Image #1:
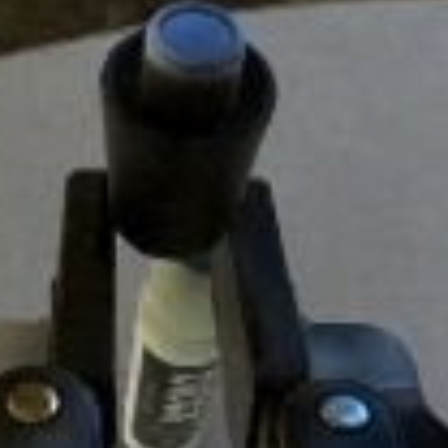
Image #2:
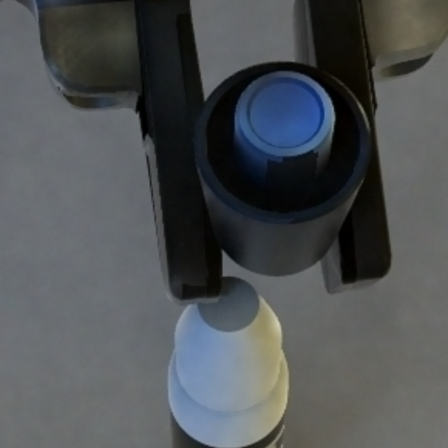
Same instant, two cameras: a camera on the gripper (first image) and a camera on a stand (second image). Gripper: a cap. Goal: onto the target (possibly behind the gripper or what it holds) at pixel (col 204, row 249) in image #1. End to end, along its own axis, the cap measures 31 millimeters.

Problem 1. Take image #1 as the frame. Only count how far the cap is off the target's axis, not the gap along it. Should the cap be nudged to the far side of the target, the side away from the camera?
Yes

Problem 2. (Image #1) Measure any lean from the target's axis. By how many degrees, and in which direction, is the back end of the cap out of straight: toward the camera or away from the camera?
9°, away from the camera

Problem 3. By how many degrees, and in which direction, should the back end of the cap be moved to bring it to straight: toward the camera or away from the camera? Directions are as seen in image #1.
9°, toward the camera

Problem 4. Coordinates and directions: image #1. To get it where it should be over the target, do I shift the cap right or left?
right

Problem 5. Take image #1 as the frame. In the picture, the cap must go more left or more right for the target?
More right

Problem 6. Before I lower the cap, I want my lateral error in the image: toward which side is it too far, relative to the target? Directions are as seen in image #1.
The left.
